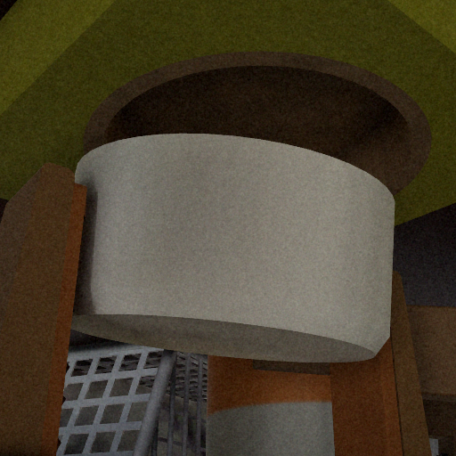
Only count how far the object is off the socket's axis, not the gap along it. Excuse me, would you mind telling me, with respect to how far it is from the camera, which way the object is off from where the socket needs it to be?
Too near the camera

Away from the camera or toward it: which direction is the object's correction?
Away from the camera.

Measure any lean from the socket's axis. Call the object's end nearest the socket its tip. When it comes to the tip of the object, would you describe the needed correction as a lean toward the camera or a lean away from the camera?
Away

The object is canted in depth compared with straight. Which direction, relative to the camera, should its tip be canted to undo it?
Away from the camera

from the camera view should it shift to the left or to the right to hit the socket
to the right

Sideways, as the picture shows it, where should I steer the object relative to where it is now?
Further right

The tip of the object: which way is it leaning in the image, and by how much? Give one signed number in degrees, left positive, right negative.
-6°
